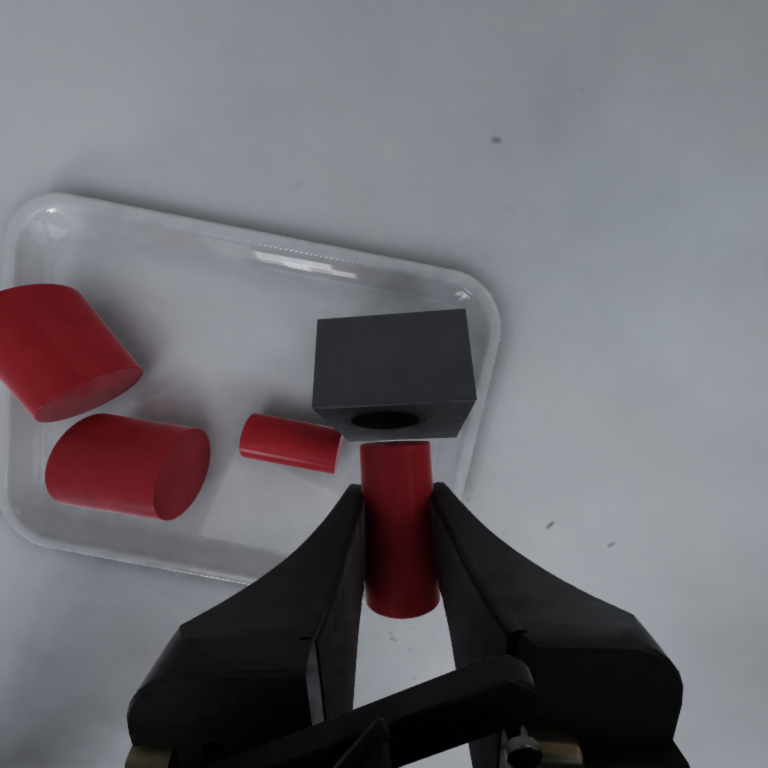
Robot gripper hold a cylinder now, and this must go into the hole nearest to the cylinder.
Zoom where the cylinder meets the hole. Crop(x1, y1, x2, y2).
crop(300, 350, 630, 680)
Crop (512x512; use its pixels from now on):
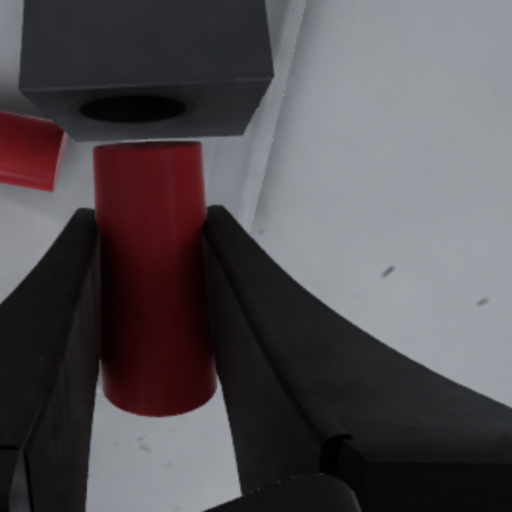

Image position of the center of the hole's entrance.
(132, 110)

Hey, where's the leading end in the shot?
(147, 144)

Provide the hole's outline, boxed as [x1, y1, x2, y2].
[78, 95, 187, 122]

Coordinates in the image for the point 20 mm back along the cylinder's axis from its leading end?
(152, 238)

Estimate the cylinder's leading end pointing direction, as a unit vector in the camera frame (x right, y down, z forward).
[-0.05, -0.99, 0.12]

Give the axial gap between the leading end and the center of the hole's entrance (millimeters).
8

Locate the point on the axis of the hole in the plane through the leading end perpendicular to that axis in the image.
(133, 147)

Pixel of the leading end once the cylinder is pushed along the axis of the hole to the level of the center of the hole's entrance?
(146, 106)

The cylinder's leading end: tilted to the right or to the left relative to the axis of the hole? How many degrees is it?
1.3 degrees left

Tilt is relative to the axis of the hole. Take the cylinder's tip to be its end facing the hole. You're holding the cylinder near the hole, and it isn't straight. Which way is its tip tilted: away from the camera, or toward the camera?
toward

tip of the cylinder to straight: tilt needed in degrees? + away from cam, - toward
+14.0°

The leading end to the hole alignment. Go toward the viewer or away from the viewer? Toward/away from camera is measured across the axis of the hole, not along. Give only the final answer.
away

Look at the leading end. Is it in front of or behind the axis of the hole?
in front

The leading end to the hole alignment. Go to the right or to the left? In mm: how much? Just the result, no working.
3 mm left

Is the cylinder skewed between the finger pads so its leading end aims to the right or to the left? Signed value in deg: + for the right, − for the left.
-0.3

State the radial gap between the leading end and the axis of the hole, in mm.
4
